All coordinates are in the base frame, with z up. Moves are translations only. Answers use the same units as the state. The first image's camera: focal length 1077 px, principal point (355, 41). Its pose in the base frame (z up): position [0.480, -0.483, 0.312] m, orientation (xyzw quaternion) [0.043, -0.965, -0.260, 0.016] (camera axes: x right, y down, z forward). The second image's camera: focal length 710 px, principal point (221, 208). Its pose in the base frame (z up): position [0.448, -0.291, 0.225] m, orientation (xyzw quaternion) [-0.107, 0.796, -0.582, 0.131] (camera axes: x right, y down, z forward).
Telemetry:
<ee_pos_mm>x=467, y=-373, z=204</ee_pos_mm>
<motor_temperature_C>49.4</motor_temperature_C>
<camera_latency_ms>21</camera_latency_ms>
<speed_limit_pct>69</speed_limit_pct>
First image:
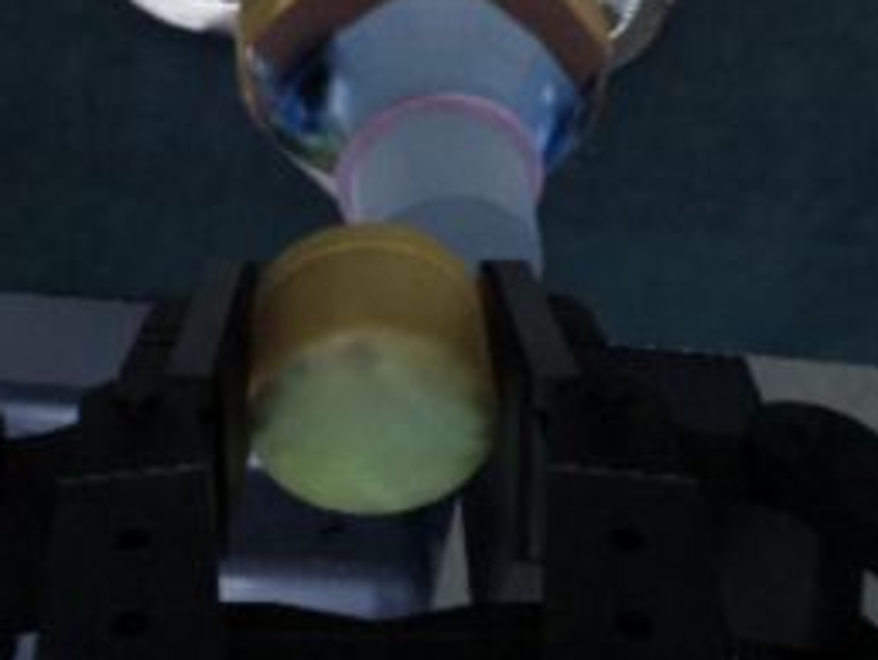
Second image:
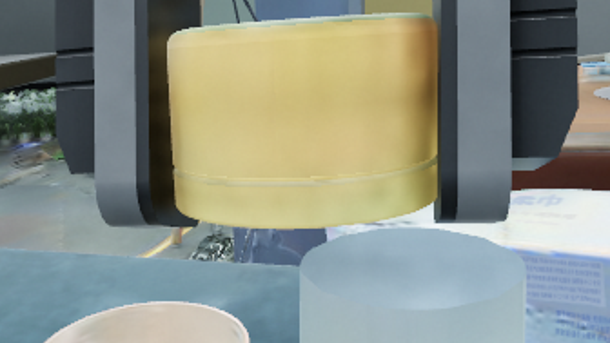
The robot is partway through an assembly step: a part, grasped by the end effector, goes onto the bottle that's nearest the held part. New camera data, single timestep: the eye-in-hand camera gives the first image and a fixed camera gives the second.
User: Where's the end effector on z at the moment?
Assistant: 204 mm
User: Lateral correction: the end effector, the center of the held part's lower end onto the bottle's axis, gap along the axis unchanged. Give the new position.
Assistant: x=455, y=-375, z=204
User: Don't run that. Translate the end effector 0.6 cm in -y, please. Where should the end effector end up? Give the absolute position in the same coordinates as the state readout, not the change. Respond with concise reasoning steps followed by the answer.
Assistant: Now at x=467, y=-373, z=204
Move by x=0, y=-6, z=0
x: 467 + 0 = 467
y: -373 - 6 = -379
z: 204 + 0 = 204
So: x=467, y=-379, z=204
